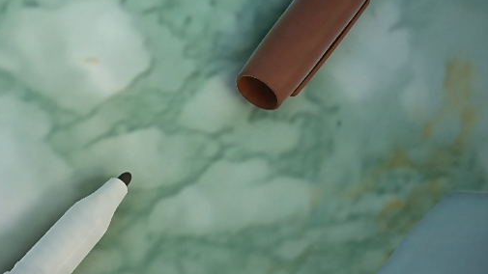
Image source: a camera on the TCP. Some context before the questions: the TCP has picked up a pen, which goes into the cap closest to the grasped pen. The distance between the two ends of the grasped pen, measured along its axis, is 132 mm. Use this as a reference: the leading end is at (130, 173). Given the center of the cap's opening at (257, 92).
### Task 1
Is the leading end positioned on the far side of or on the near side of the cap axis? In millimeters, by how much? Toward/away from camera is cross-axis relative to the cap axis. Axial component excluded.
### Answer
0 mm
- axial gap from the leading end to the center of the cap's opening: 32 mm
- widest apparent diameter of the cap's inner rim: 46 px
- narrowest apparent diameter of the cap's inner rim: 23 px
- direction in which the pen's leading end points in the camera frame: [0.64, -0.65, 0.41]

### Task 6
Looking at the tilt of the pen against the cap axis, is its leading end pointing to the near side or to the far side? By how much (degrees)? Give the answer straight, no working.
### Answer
4.1° to the far side

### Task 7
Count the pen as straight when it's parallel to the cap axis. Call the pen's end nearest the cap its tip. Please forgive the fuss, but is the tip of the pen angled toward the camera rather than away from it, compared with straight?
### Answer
No
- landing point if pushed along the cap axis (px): (219, 62)

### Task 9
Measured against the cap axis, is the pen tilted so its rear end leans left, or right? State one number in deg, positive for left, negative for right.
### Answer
2.6
